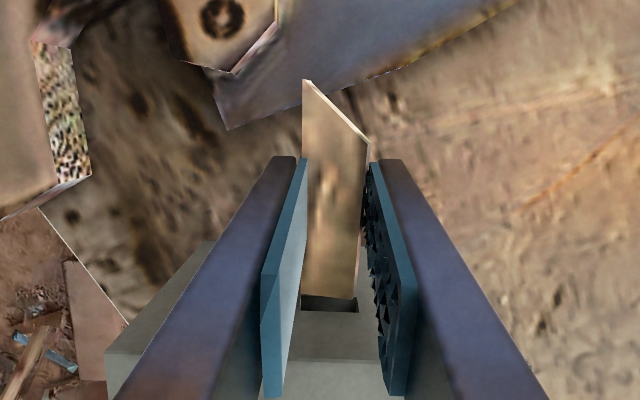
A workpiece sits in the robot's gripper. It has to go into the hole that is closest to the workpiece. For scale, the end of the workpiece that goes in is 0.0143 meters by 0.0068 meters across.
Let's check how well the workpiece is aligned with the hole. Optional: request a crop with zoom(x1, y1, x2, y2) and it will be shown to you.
zoom(180, 100, 450, 370)
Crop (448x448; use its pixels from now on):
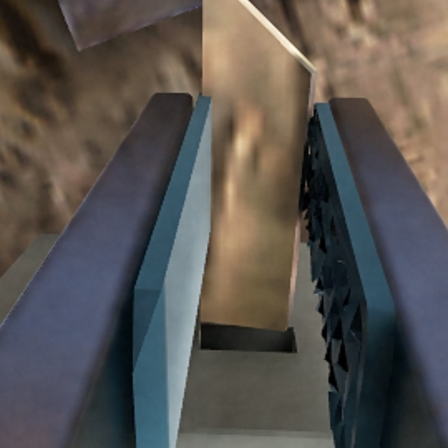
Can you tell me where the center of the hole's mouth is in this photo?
(247, 337)
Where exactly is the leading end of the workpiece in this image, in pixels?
(246, 317)
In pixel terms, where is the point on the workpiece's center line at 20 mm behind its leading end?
(252, 196)
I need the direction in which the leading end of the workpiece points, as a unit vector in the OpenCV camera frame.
[-0.04, 0.97, 0.24]
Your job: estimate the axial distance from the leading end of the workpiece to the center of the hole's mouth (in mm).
5.5 mm
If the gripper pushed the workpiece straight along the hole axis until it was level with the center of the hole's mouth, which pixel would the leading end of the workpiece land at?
(245, 348)
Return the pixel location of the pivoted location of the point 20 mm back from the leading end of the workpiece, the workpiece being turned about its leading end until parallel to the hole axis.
(251, 197)
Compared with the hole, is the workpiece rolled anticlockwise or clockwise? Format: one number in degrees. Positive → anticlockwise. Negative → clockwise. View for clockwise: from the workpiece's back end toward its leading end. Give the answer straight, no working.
-13
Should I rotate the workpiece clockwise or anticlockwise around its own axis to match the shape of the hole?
anticlockwise
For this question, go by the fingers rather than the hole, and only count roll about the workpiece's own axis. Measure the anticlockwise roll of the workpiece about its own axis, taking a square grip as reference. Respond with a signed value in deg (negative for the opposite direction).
-11
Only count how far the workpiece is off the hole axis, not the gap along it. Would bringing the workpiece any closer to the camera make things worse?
Yes
